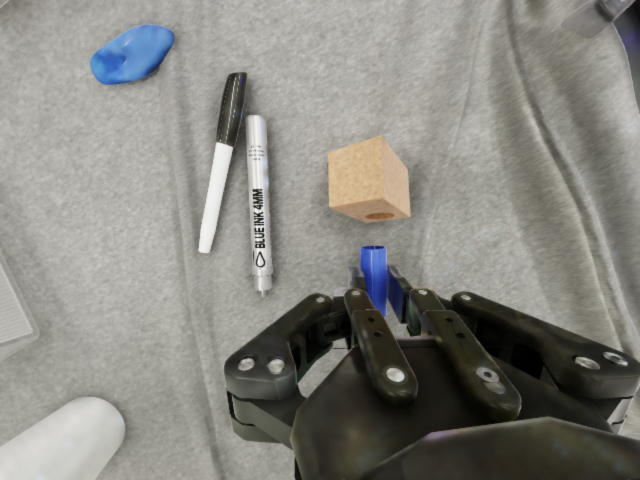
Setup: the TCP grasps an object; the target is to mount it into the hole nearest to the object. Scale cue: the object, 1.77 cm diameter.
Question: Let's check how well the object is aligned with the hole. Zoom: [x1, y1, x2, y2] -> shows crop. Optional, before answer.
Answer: [290, 200, 450, 360]
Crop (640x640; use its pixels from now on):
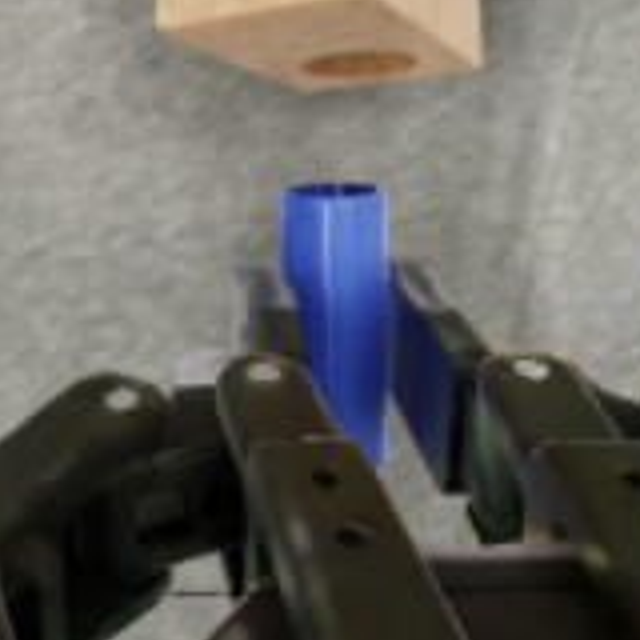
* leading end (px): [332, 189]
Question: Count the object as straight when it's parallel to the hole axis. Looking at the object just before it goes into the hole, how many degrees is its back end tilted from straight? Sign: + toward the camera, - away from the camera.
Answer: -14°
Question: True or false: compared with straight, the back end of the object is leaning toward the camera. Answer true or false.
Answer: false
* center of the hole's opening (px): [357, 64]
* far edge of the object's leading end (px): [333, 182]
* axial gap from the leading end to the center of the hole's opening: 20.4 mm
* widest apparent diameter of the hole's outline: 120 px
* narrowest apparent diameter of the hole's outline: 26 px
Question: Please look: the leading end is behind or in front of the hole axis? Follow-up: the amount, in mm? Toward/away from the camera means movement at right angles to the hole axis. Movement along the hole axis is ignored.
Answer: Hard to tell from this view: probably between 2.0 mm in front and 10.0 mm behind. I'd look again from closer, or from another side.
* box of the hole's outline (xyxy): [298, 50, 418, 77]
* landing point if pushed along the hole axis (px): [327, 69]
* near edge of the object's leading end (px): [331, 197]
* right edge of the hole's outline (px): [418, 61]
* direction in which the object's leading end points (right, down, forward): [-0.04, -0.99, -0.11]
